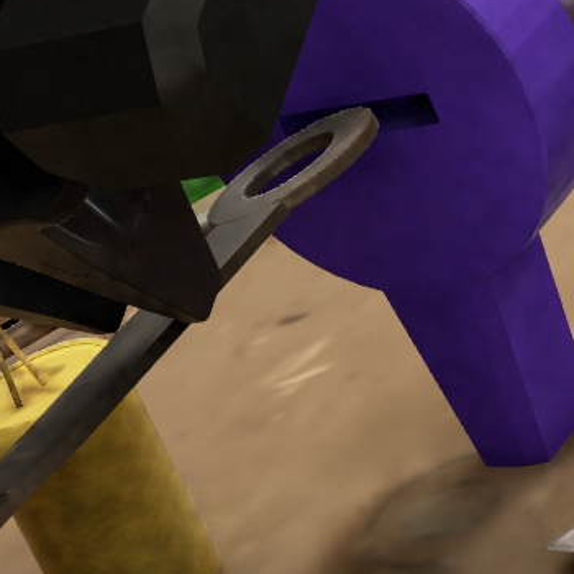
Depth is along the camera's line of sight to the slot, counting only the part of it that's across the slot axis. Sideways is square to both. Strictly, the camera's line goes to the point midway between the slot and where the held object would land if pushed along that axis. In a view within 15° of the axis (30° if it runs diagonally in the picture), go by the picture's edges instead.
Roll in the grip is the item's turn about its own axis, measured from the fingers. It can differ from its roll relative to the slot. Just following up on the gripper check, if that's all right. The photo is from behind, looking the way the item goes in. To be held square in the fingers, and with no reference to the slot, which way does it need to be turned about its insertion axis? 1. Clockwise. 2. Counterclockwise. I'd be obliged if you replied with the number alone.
1
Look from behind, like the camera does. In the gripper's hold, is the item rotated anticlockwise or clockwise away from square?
It's rotated anticlockwise by 10 degrees.
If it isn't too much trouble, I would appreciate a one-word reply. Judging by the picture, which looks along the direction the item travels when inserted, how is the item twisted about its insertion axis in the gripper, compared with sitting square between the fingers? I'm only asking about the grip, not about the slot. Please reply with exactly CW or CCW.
CCW
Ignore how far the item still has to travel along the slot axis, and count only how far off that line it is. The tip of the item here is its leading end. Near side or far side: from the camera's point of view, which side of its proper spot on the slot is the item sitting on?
Far side
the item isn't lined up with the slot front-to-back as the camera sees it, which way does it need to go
forward, toward the camera
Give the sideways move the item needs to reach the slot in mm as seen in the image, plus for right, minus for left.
+3 mm
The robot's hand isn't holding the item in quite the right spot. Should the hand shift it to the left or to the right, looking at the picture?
It should shift it to the right.
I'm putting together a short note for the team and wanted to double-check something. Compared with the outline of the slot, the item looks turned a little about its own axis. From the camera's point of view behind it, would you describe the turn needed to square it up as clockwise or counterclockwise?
Clockwise
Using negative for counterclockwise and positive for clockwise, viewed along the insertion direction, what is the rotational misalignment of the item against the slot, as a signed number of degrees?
-11°
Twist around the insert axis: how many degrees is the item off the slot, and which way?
11°, counterclockwise
